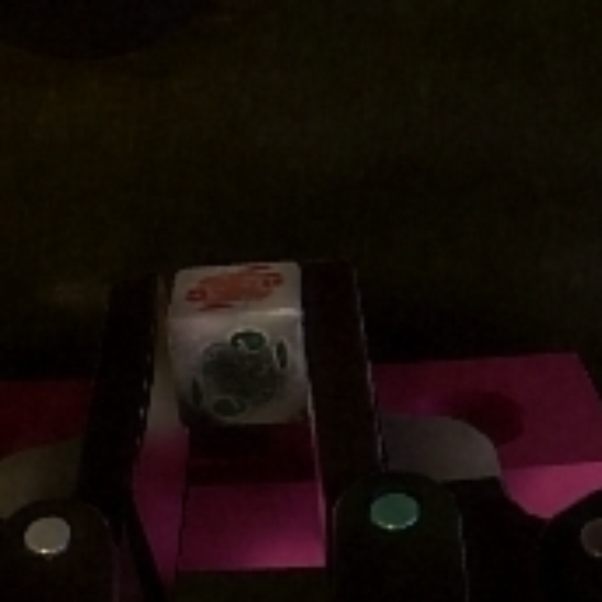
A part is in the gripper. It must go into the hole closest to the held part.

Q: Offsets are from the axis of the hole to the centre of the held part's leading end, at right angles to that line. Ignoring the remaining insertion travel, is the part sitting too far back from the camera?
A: No.
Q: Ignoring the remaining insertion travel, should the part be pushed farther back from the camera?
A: Yes.
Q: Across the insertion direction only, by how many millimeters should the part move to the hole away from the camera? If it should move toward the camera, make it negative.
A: +6.8 mm
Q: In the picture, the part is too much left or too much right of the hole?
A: Too much right
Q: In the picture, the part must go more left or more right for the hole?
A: More left
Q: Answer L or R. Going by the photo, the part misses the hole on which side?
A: R
